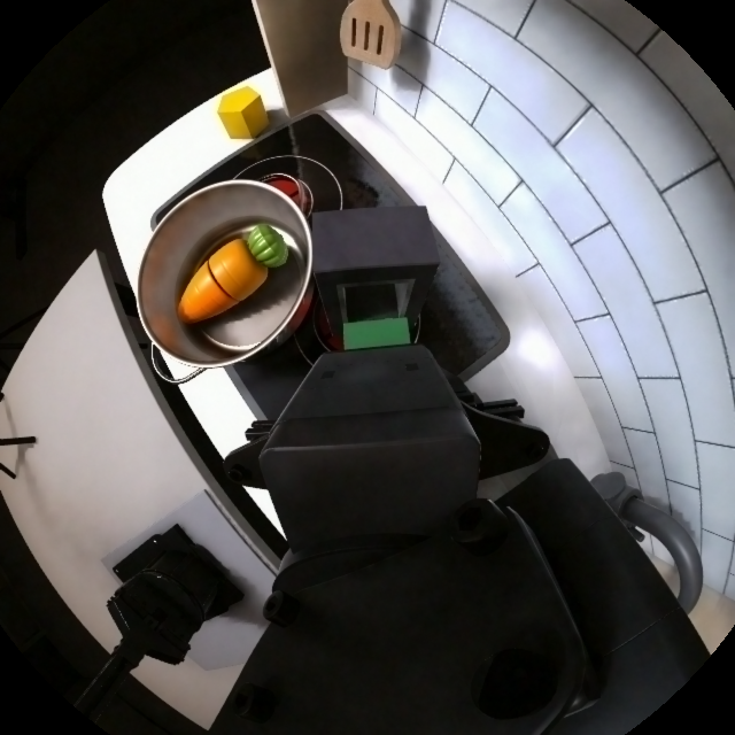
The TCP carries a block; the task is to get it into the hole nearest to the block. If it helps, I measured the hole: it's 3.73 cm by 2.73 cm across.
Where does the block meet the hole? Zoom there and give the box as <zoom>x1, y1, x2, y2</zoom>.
<zoom>330, 240, 450, 360</zoom>
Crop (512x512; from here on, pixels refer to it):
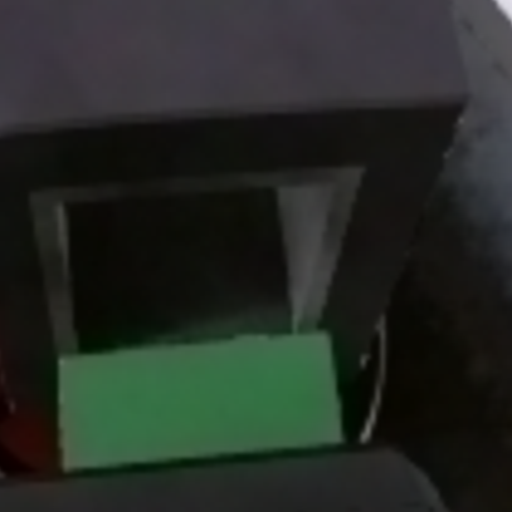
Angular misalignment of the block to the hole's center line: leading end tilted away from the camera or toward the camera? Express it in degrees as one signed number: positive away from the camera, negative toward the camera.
9.1
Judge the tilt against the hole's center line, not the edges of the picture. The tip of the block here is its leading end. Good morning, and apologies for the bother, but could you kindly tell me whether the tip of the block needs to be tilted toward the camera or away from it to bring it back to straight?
Toward
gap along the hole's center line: 16.2 mm
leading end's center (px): (205, 429)
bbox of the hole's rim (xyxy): [55, 183, 336, 351]
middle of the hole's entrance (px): (191, 275)
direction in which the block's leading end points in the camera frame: [-0.06, -0.92, 0.38]
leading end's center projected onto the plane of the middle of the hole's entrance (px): (189, 292)
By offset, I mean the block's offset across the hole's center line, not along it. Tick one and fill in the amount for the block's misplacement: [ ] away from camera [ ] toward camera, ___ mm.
Away from camera, 4.5 mm
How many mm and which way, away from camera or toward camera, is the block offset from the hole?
4.5 mm away from the camera.
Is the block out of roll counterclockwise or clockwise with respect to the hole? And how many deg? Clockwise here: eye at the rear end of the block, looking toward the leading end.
counterclockwise, 4.8°
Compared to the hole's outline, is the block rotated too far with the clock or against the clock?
against
